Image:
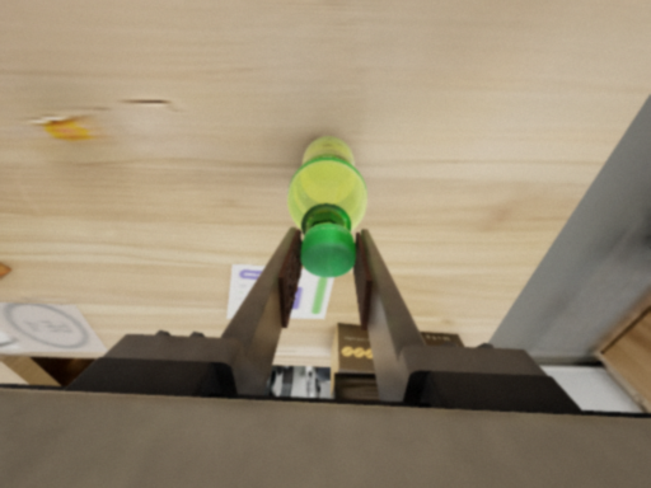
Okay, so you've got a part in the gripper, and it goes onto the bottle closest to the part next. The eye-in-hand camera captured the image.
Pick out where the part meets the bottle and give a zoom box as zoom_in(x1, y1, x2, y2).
zoom_in(280, 190, 410, 320)
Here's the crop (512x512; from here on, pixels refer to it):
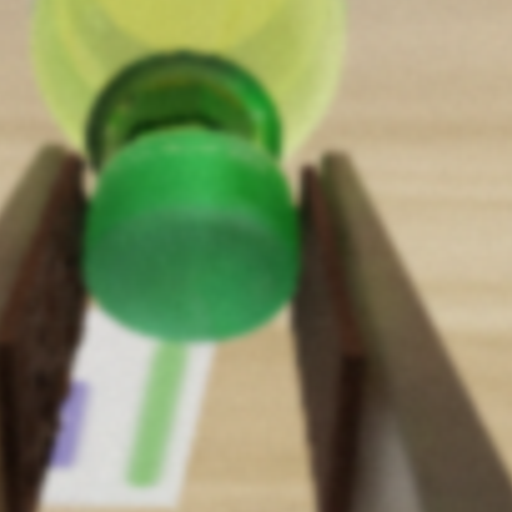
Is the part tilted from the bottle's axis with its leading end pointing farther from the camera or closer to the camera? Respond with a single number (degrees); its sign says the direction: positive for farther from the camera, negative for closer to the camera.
-13
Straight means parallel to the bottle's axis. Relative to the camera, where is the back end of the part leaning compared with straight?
Away from the camera
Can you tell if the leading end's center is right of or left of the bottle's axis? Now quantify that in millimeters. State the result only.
1.6 mm right
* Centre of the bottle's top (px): [181, 186]
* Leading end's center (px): [192, 204]
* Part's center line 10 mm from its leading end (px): [191, 255]
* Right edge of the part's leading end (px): [292, 207]
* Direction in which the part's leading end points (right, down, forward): [0.03, -0.71, 0.70]
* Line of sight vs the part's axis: 45 deg
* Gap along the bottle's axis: 5.5 mm
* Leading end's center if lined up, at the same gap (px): [181, 205]
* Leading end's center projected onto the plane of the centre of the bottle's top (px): [192, 185]
